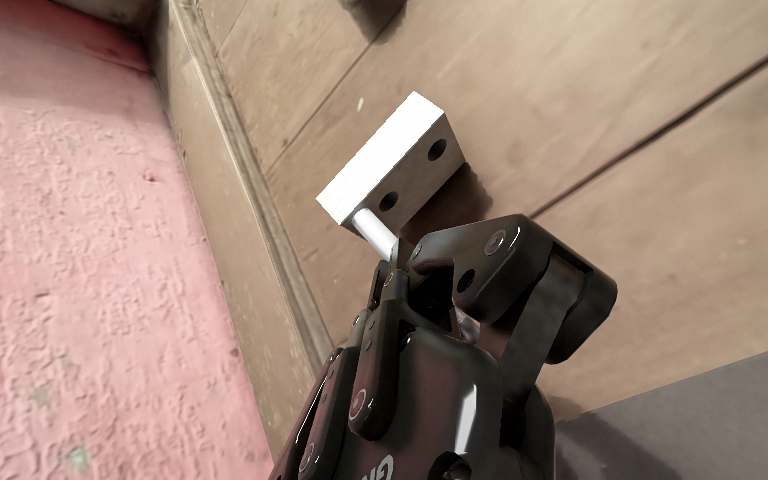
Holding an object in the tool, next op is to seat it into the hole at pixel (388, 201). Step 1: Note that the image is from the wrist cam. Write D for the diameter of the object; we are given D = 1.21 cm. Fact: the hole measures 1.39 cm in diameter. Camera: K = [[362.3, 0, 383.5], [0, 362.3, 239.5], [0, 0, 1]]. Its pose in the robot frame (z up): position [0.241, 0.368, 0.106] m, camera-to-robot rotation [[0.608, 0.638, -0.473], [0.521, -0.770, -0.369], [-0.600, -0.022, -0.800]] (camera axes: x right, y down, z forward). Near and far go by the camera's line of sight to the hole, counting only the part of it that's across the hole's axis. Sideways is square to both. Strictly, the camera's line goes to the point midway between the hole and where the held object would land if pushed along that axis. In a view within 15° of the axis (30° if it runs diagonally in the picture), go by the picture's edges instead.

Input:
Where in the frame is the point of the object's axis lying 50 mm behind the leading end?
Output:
[423, 283]
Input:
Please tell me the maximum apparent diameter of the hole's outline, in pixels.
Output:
25 px
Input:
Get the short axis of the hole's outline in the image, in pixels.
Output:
13 px
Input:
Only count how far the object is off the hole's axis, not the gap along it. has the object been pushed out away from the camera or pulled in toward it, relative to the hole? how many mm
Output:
pulled in toward the camera, 11 mm
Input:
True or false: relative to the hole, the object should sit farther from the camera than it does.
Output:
True
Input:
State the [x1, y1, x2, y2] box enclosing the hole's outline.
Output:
[379, 191, 398, 211]
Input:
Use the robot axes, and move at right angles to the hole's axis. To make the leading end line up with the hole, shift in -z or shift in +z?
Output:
-z
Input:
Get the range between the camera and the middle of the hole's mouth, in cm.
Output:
20.5 cm
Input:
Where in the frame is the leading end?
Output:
[360, 216]
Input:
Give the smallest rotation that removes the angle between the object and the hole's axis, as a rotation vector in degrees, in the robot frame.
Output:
[0, -5, 3]
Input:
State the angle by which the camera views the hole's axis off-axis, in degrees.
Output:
58°
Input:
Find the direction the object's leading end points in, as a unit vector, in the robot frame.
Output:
[-0.99, 0.04, 0.09]
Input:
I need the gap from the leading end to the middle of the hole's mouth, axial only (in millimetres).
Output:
1 mm
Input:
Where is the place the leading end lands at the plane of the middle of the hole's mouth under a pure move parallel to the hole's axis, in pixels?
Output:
[359, 215]
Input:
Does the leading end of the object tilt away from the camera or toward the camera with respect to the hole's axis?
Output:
toward
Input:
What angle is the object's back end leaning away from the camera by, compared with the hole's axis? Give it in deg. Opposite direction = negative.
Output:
+6
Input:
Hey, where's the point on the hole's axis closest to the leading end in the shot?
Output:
[389, 202]
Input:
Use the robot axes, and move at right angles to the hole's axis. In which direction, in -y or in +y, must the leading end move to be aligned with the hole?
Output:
+y
